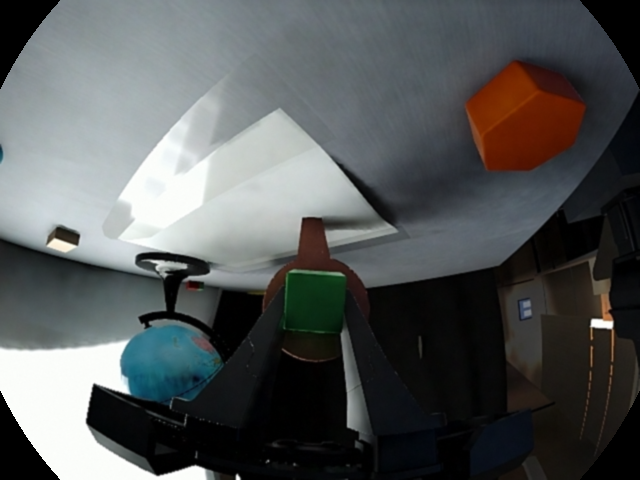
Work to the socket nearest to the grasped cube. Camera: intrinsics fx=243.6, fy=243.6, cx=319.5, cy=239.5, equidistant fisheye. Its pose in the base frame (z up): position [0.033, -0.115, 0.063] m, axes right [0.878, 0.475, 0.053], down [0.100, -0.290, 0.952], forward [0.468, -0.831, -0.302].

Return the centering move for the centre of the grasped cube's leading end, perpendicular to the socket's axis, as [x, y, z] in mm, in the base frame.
[-0.1, 0.0, 7.3]
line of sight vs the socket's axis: 1.6 deg
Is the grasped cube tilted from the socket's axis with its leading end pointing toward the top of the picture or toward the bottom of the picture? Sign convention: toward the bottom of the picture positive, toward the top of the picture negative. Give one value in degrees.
-13.5
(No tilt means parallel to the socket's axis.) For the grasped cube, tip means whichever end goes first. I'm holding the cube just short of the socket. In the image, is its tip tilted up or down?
Up
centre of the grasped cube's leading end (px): (315, 294)
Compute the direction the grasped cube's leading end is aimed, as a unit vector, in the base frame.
[0.47, -0.85, -0.23]
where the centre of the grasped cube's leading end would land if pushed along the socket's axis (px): (315, 295)
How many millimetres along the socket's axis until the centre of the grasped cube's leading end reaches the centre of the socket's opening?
Unclear from nearly end-on: about 2 to 17 mm. A side view would help.
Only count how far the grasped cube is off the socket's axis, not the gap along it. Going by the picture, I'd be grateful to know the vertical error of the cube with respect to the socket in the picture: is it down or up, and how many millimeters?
Up, 7.3 mm
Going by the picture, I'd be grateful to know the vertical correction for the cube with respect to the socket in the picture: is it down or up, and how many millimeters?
Down, 7.3 mm
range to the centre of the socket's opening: 14.3 cm
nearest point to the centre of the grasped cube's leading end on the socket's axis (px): (316, 307)
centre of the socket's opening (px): (316, 308)
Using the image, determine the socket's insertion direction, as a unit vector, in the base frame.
[0.46, -0.89, 0.00]
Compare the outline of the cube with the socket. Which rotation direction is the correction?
Counterclockwise
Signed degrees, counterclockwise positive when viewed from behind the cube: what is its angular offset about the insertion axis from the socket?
-6.8
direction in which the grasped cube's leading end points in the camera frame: [0.00, 0.07, 1.00]
